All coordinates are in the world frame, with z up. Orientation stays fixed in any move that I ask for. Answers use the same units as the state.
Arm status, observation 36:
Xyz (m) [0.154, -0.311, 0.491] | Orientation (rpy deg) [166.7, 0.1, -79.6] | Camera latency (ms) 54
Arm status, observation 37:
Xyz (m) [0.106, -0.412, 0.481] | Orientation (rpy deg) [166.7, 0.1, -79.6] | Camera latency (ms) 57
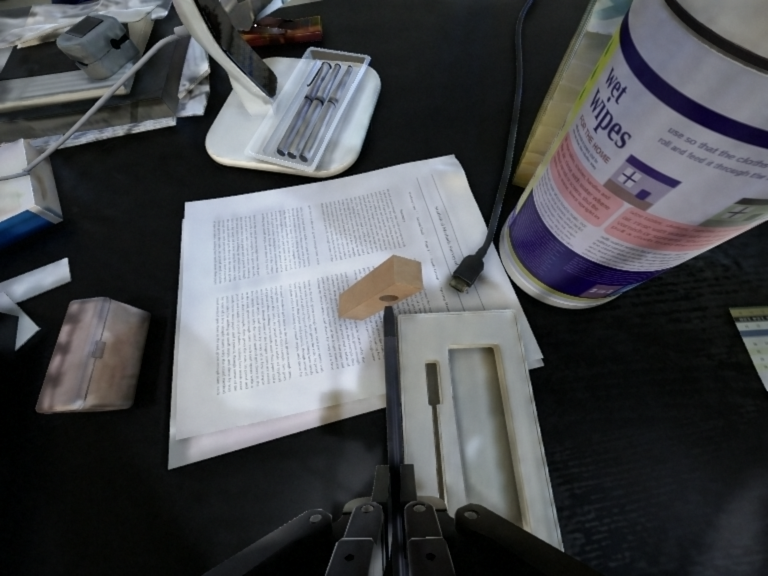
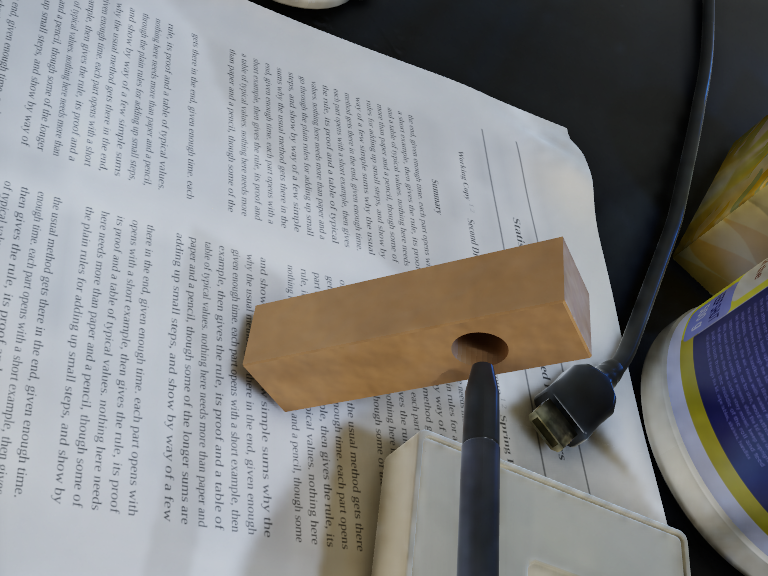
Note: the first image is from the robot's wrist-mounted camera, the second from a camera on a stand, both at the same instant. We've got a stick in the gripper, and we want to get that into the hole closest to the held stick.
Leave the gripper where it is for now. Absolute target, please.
[0.106, -0.412, 0.481]

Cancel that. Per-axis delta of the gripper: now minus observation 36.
[-0.048, -0.101, -0.010]
